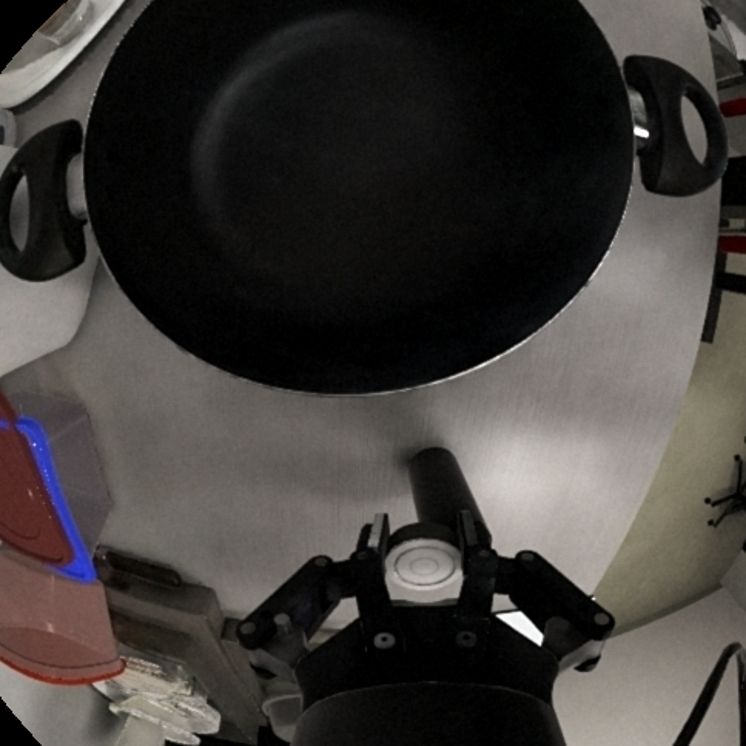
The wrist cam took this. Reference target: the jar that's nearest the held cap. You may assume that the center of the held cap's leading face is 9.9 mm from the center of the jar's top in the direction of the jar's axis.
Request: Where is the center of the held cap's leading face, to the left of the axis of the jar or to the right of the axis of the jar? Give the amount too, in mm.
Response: 19 mm left

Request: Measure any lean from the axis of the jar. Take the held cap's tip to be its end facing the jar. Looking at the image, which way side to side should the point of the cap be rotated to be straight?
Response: Left

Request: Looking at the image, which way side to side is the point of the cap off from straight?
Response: Right

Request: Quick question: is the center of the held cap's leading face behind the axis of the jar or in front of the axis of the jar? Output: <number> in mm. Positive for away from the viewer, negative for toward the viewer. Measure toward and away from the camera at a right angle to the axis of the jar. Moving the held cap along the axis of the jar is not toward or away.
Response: -19

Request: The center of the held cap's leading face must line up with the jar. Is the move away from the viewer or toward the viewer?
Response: Away

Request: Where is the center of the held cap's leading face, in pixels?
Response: (423, 549)

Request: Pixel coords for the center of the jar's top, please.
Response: (459, 548)

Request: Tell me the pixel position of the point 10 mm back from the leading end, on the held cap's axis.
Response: (424, 563)

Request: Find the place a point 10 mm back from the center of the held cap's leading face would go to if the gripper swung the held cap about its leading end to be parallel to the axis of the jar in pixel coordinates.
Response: (426, 562)

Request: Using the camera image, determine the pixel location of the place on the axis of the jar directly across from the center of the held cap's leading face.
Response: (463, 560)

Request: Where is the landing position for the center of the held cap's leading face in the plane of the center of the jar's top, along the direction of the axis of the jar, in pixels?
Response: (421, 536)
